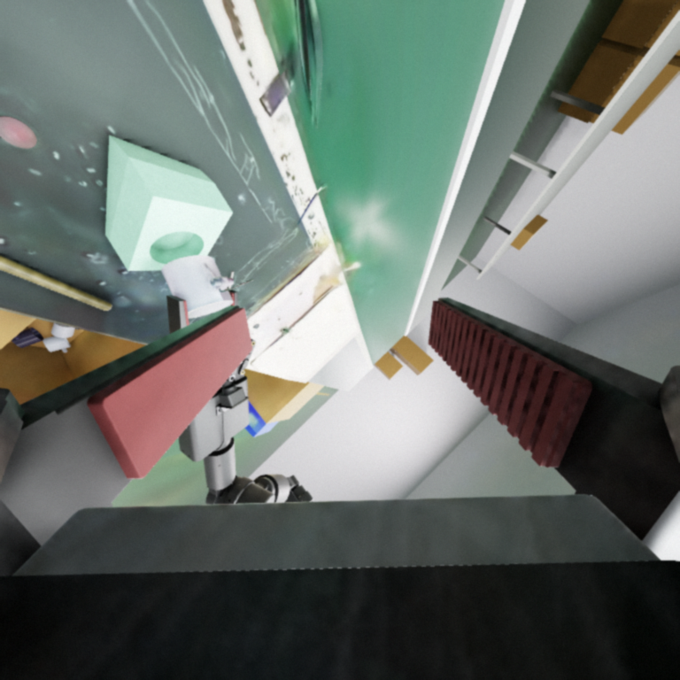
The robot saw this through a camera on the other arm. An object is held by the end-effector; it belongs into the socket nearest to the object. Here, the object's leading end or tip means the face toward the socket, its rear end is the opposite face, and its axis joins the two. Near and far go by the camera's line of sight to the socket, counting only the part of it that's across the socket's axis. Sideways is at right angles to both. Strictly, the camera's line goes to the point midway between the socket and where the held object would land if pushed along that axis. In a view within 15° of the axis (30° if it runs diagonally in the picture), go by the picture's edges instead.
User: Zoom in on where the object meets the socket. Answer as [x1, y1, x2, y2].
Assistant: [140, 200, 260, 320]
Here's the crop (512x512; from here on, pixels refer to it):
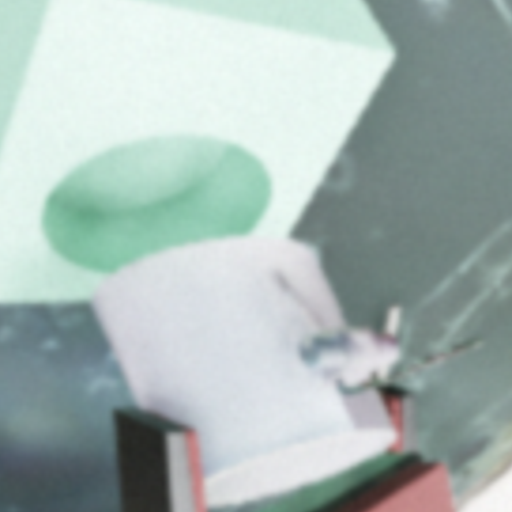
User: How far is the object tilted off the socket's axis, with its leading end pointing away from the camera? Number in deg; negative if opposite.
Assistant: -11
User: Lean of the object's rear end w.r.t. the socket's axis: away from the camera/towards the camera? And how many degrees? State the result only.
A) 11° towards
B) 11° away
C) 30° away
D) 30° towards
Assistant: B
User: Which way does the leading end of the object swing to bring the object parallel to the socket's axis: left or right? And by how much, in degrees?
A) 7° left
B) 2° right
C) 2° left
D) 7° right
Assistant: A
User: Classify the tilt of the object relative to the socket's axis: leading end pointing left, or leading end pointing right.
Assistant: right
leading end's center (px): [208, 281]
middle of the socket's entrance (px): [164, 209]
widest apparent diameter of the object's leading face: 229 px
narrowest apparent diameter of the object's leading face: 77 px
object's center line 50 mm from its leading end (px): [288, 452]
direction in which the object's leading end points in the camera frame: [-0.37, -0.92, -0.11]
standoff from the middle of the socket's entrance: 23.3 mm
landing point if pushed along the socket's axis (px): [164, 209]
